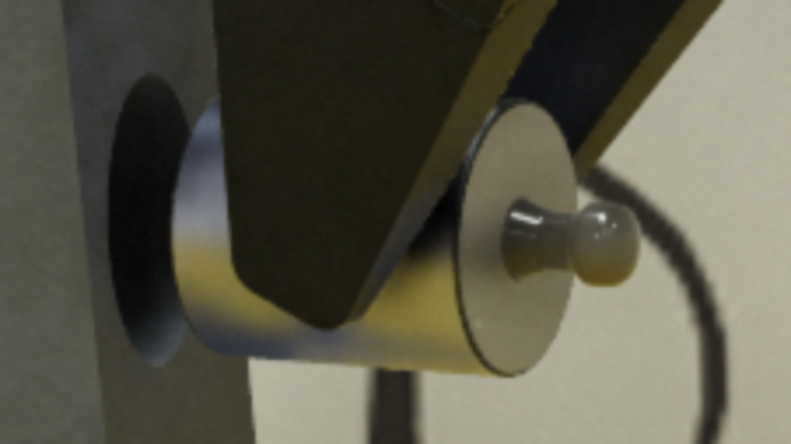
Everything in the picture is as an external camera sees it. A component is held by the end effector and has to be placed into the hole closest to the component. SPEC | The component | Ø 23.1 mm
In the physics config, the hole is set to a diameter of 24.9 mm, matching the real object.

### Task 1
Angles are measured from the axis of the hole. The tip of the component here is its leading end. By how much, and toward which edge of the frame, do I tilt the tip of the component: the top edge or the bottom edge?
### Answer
4° toward the bottom edge
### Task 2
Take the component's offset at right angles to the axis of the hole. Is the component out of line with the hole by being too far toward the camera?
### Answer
Yes
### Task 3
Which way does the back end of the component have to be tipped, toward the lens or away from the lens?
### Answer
Away from the lens
